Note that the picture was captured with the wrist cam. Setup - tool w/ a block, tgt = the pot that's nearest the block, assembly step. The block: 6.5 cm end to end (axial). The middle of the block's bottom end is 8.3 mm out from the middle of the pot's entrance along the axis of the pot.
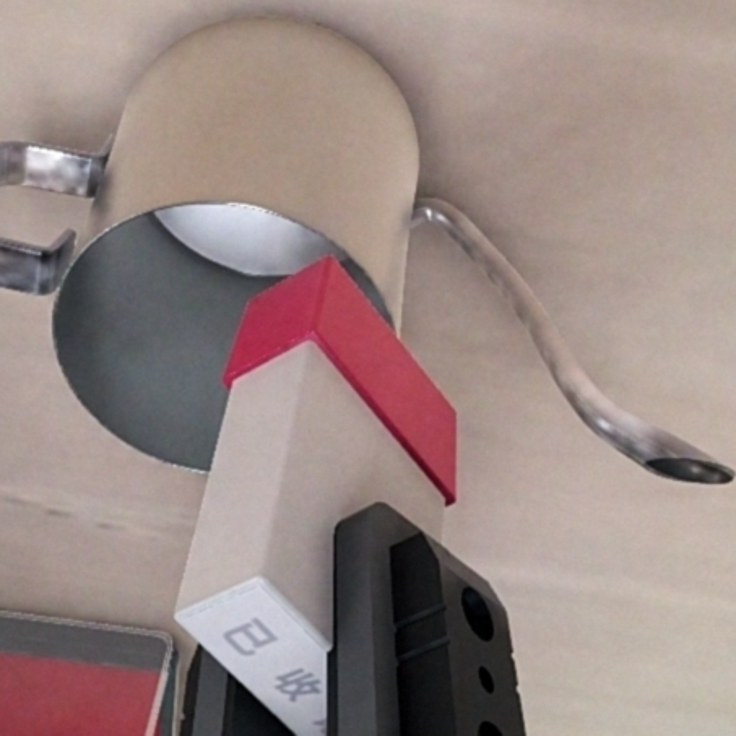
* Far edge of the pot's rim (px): (211, 472)
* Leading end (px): (354, 358)

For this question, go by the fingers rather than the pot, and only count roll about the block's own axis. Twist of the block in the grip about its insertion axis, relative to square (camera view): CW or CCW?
CW

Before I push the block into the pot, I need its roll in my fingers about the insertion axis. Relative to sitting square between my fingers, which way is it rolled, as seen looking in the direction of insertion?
Clockwise
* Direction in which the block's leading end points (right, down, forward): [0.11, -0.51, 0.86]
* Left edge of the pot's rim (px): (54, 327)
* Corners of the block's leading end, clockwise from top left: (245, 301), (330, 252), (458, 413), (375, 453)
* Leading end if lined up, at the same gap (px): (217, 381)

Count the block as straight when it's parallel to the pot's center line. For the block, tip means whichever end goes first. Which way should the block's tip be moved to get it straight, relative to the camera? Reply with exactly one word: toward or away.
toward
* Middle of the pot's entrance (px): (224, 351)

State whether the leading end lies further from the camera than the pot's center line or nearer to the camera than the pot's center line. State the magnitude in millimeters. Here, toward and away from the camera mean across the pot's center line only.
Nearer, 9.4 mm

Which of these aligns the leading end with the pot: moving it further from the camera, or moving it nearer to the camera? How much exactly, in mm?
Further, 9.4 mm

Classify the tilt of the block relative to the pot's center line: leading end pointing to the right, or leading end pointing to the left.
Right

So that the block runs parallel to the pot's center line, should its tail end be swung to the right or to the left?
Right
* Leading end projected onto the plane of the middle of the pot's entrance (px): (356, 329)
